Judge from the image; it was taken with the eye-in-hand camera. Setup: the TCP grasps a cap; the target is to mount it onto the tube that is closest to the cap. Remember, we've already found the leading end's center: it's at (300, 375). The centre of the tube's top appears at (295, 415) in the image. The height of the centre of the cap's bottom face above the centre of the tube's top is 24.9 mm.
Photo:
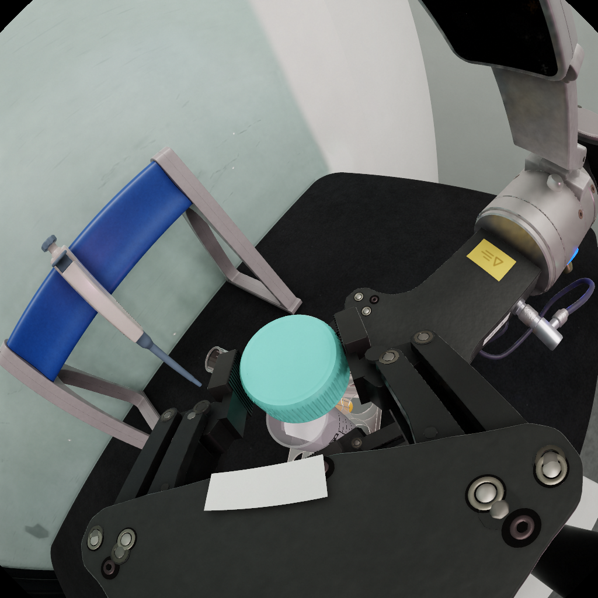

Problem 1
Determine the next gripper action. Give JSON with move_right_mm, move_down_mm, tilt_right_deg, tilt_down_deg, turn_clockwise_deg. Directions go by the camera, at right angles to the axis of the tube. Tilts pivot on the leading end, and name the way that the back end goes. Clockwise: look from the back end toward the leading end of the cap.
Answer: {"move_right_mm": -10.9, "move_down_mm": 8.3, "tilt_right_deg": -2, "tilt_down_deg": 4, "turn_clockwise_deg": 0}
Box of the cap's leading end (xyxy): [254, 332, 349, 423]
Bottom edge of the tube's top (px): (295, 448)
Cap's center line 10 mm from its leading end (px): (290, 362)
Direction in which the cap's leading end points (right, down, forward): [0.31, 0.62, 0.72]
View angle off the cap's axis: 30.2°
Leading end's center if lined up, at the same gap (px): (269, 401)
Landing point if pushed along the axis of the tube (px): (320, 394)
